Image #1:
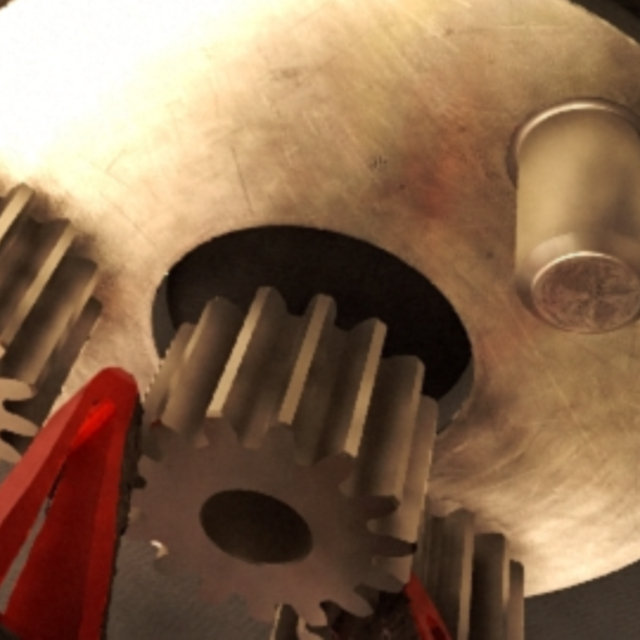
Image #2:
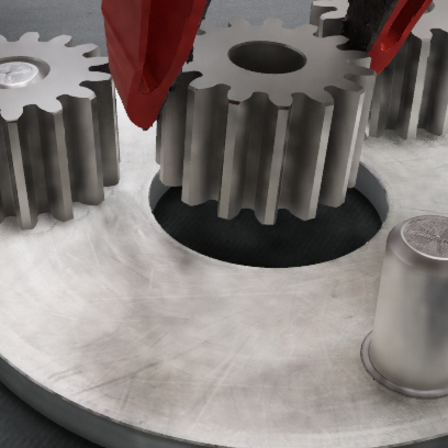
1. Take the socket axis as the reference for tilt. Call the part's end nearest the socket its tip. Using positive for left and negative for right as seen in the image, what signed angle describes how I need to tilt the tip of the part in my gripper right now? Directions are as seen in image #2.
-4°
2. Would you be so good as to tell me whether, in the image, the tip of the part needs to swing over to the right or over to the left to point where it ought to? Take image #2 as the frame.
It needs to swing 4° over to the right.
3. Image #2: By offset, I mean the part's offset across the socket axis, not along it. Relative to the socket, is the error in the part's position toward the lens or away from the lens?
Away from the lens
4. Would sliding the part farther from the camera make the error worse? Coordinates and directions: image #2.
Yes
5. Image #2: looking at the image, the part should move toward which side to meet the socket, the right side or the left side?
the right side
